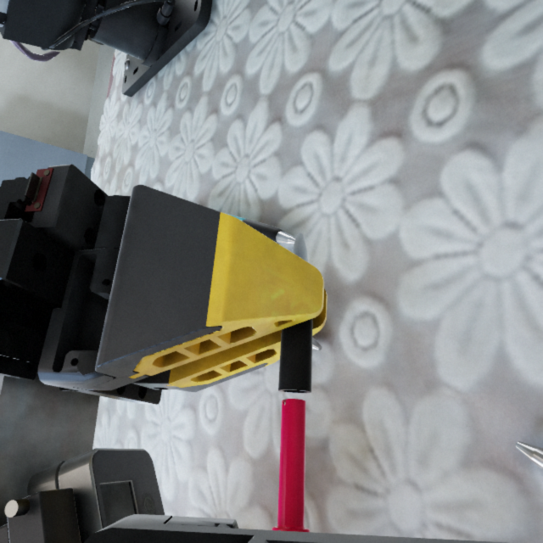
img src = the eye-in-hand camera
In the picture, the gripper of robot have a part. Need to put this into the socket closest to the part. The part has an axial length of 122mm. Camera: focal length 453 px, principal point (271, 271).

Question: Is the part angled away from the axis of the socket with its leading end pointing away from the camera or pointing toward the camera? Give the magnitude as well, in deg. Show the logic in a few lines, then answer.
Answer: If it were straight, the part would be seen about 86° from end-on
It's seen about 79° from end-on
Its rear end leans 86 - 79 = 7° toward the camera, so its leading end points away from the camera
Final answer: away, 7°

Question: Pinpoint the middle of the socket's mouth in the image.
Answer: (294, 391)

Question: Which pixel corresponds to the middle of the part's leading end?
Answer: (293, 401)

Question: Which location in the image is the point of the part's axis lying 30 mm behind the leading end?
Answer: (291, 508)

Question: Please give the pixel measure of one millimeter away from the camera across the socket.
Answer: 0.3

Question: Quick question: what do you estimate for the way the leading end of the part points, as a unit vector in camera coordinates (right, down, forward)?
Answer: [0.05, -0.89, 0.46]

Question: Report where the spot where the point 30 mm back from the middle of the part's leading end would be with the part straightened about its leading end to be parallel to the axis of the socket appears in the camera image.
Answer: (290, 507)

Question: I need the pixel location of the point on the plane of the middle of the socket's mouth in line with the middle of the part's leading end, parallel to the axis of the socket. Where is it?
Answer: (294, 391)
